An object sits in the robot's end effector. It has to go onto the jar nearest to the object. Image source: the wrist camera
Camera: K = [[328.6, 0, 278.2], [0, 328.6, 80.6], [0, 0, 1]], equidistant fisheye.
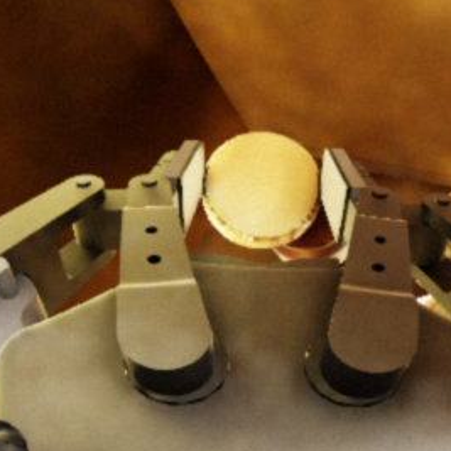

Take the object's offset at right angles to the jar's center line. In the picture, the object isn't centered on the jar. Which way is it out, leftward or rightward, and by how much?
Leftward, 16.5 mm

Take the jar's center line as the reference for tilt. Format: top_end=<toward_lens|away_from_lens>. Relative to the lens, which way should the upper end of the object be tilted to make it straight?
top_end=away_from_lens

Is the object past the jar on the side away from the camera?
Yes

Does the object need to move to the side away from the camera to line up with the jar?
No

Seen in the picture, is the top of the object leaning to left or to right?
right
